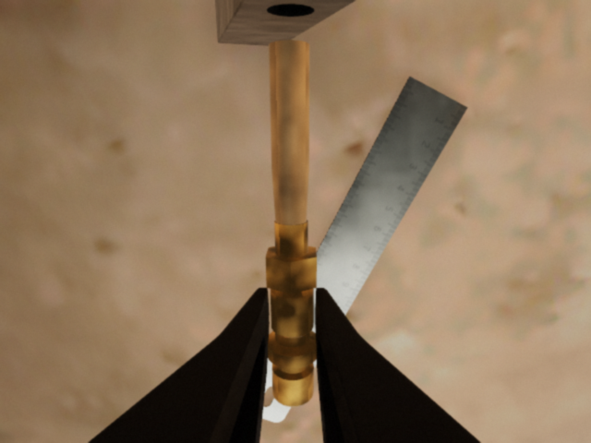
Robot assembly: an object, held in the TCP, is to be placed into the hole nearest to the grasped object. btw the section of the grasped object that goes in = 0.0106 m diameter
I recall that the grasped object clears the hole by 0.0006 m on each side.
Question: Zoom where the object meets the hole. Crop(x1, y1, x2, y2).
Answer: crop(170, 0, 410, 240)
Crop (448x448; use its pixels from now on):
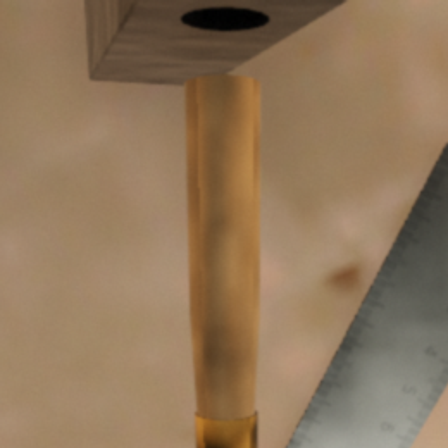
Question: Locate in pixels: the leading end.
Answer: [222, 84]
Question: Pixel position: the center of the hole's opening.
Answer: [225, 19]
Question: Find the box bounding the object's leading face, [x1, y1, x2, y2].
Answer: [184, 74, 260, 92]
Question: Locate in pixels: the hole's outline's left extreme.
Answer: [180, 19]
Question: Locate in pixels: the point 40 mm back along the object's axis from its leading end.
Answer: [225, 365]
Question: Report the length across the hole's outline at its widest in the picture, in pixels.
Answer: 90 px
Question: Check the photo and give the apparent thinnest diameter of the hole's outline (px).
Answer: 23 px
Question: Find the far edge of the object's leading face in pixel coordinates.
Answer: [222, 93]
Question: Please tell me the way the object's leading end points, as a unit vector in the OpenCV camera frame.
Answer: [-0.01, -0.97, -0.25]
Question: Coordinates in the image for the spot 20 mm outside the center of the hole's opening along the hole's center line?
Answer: [225, 180]
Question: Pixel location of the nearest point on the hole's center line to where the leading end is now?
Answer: [225, 80]
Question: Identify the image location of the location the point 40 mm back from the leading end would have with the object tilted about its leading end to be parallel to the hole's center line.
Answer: [223, 362]
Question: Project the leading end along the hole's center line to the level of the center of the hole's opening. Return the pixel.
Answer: [222, 25]
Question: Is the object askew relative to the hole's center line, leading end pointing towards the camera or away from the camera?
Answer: away
